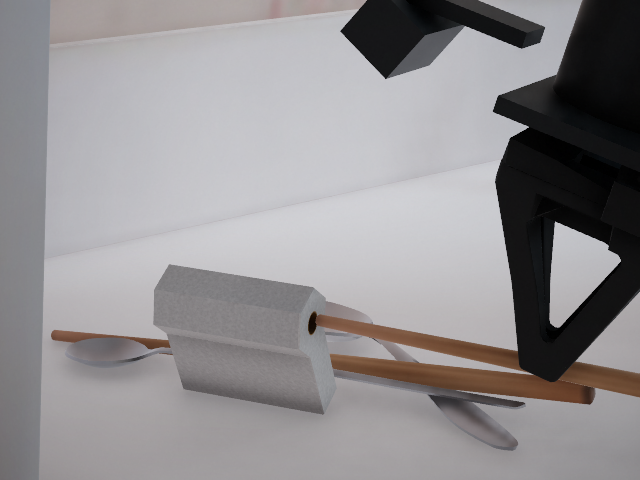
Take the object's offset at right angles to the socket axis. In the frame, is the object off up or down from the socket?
up

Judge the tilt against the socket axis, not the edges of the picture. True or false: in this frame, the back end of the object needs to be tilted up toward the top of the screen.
True

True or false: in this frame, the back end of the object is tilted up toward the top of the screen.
False

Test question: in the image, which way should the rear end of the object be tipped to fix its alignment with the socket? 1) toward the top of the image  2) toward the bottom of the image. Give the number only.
1
